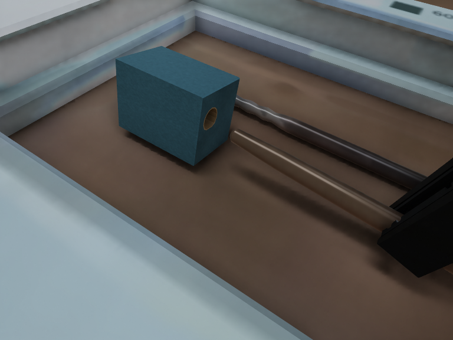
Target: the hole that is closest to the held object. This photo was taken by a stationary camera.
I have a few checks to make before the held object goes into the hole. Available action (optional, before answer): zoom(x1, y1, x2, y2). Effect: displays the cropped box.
zoom(180, 50, 310, 180)
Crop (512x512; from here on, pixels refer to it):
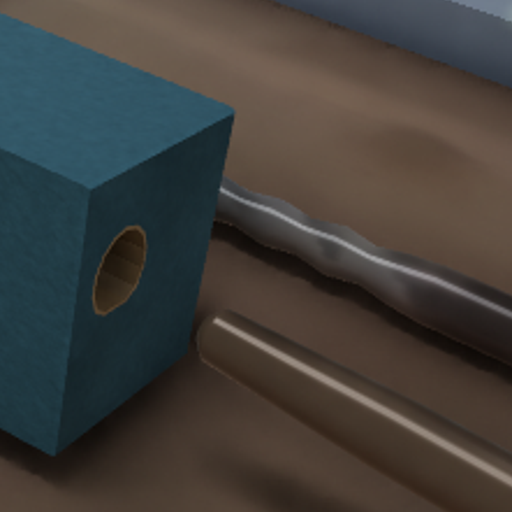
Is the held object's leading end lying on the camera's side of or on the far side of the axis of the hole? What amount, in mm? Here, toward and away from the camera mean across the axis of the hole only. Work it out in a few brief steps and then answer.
Leading end at [203, 328], hole at [120, 270]
Gap along the axis ≈ 9.4 mm
Pushed straight in, it lands at [125, 291]
Its miss has a component of 12.6 px away from the camera
Scale that way ≈ 4.19 px/mm
Offset = 12.6 / 4.19 = 3.0 mm
=> 3.0 mm to the far side
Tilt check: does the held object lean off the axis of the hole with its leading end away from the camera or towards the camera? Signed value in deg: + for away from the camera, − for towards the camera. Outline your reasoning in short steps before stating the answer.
If it were straight, the held object would be seen about 69° from end-on
It's seen about 72° from end-on
Its tail end leans 72 - 69 = 3° away from the camera, so its leading end points towards the camera
=> -3
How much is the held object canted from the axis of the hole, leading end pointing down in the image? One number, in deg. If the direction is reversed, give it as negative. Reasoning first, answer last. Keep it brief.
Leading end at [203, 328]
20 mm back along its center line: [377, 426]
If it were straight, that would be at [382, 413]
The difference has a component of 14.0 px down in the image
At about 10.6 px/mm, that's 14.0 / 10.6 = 1.3 mm
Its tail end leans asin(1.3 / 20) = 4° that way, so its leading end points up in the image
=> -4
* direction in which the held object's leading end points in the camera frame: [-0.83, -0.50, 0.26]
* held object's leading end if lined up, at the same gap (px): [200, 308]
